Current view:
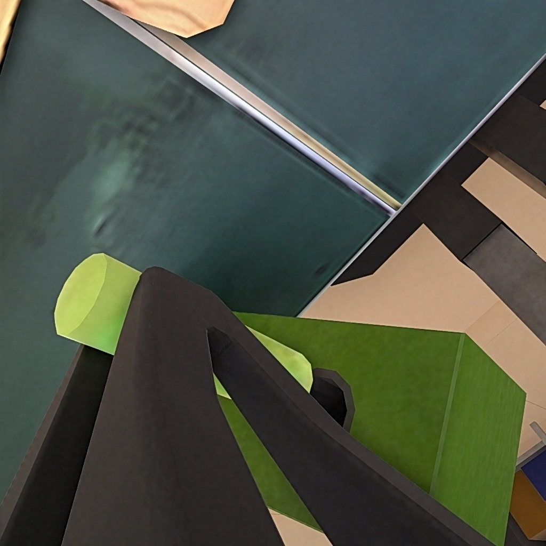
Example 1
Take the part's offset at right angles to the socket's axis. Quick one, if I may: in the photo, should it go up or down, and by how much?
Down, 3 mm
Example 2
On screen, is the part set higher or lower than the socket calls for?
higher
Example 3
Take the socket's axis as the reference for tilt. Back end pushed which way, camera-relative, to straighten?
Toward the camera.
